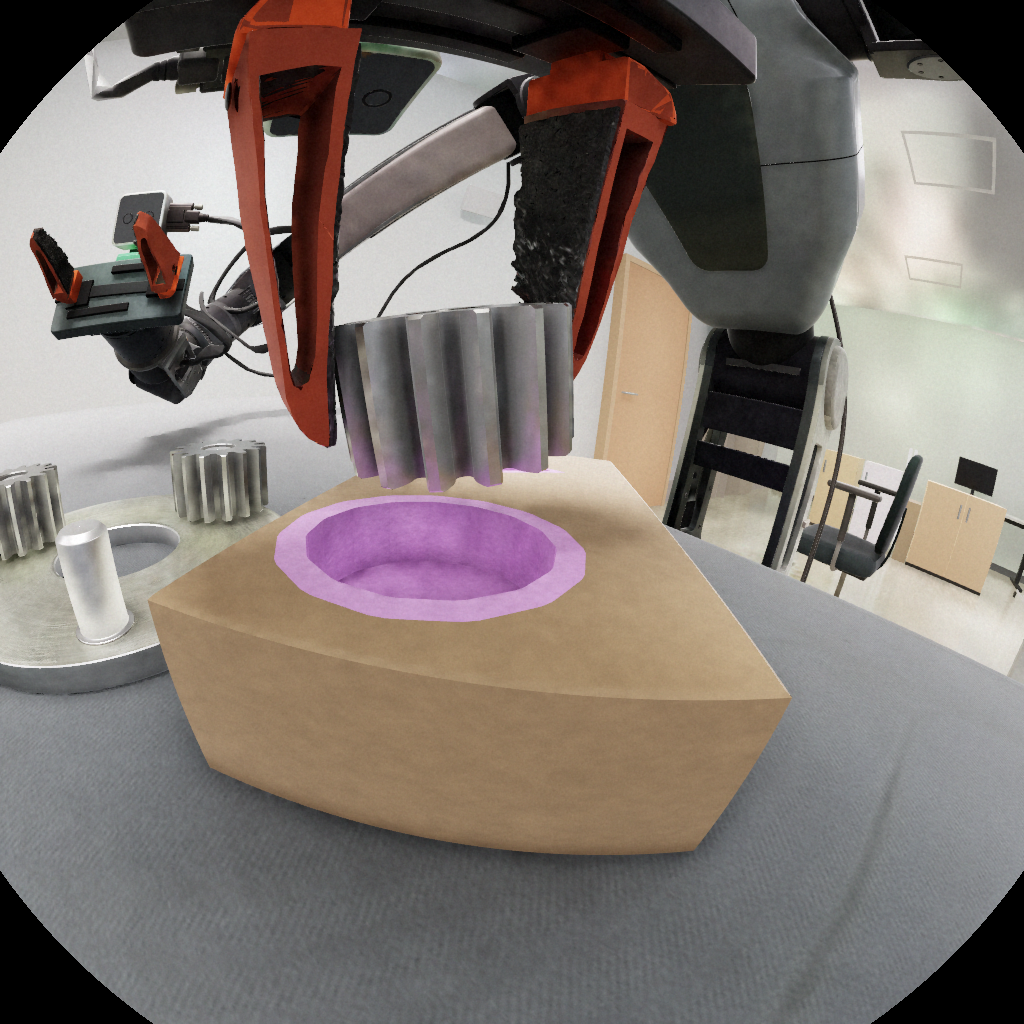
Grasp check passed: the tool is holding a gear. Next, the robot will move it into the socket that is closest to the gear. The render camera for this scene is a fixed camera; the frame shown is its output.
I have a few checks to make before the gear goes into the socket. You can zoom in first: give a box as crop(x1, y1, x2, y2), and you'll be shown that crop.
crop(200, 210, 660, 670)
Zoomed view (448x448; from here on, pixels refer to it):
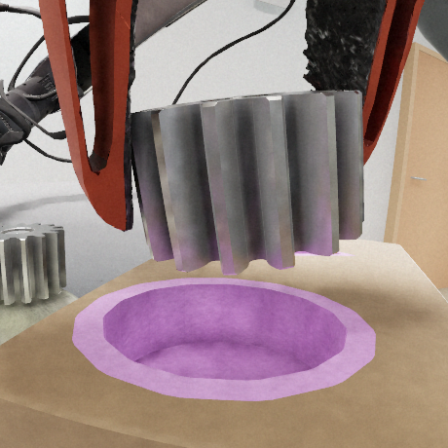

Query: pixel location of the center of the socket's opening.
[225, 319]

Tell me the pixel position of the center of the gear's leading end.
[255, 228]

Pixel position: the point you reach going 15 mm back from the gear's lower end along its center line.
[247, 152]

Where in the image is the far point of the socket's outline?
[229, 284]

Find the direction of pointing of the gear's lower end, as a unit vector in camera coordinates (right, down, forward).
[0.06, 0.88, 0.48]

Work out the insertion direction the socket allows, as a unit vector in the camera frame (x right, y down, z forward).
[-0.10, 0.95, 0.29]

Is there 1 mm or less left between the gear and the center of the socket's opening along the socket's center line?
no

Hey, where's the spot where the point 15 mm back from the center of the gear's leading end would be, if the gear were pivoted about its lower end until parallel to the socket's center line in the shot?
[261, 151]

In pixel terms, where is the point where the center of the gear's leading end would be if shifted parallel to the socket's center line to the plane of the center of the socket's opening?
[249, 307]

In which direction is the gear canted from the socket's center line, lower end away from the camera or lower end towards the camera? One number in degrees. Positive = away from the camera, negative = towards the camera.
+10

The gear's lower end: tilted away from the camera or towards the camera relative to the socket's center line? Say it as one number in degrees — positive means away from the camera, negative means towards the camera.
+10

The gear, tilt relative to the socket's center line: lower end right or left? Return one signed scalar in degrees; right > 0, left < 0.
+10

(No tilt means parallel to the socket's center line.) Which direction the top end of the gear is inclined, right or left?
It is inclined to the left.

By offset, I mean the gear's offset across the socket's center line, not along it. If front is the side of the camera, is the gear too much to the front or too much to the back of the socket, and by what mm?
Too much to the back, 7.3 mm.
